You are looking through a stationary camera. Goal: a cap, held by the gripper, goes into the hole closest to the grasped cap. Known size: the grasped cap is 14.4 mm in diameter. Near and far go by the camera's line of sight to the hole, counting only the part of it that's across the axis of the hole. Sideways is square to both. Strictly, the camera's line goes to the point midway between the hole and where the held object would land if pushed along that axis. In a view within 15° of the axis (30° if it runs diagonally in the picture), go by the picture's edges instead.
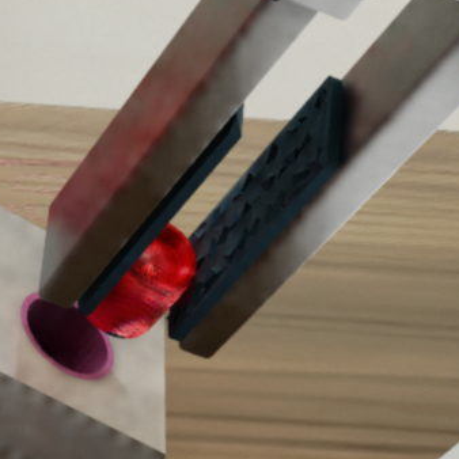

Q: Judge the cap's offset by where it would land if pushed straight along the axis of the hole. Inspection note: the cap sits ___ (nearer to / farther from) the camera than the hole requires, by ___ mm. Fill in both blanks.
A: Nearer to, 4 mm
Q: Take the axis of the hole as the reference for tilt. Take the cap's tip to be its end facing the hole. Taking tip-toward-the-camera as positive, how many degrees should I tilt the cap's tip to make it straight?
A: 18 degrees
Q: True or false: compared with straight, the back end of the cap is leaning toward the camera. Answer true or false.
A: true
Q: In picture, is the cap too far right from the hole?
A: Yes
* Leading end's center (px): (116, 300)
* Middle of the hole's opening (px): (67, 335)
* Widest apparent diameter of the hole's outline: 97 px
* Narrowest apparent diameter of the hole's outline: 55 px
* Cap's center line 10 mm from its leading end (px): (142, 272)
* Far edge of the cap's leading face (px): (139, 275)
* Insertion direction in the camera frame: [-0.58, 0.63, 0.52]
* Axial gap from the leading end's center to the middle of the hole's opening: 0.014 m
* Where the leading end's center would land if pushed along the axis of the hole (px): (68, 352)
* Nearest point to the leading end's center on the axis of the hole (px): (114, 283)
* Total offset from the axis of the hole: 0.004 m
